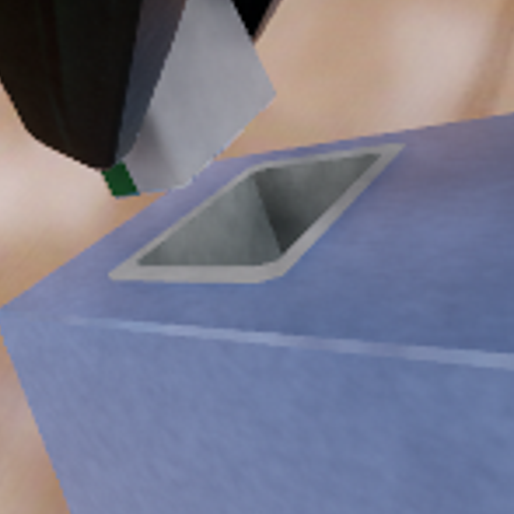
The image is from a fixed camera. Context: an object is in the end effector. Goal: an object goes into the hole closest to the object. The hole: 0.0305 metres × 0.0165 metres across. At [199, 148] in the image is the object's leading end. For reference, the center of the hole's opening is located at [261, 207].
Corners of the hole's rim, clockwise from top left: [129, 266], [255, 169], [384, 152], [272, 266]
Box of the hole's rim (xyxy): [129, 152, 384, 266]
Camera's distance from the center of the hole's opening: 7.9 cm
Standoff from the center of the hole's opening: 8.1 mm
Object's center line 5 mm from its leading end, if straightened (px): [184, 109]
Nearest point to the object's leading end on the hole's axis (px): [237, 141]
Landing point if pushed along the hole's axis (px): [222, 210]
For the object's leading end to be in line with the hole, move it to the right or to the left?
Right
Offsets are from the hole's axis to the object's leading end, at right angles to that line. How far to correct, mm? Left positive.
-4.2 mm
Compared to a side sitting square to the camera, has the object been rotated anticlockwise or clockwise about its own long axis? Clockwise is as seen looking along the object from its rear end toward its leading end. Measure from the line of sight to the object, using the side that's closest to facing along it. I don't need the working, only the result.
Clockwise
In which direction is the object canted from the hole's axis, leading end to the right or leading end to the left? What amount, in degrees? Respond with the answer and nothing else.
5° right
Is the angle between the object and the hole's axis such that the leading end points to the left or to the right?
Right
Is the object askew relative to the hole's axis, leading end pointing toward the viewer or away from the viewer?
Away
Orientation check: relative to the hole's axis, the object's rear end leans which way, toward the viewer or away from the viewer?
Toward
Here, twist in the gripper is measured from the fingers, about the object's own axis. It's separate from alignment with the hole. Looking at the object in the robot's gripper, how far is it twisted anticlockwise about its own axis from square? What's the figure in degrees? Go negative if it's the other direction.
2
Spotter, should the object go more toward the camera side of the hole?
Yes
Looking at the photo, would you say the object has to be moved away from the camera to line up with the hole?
No
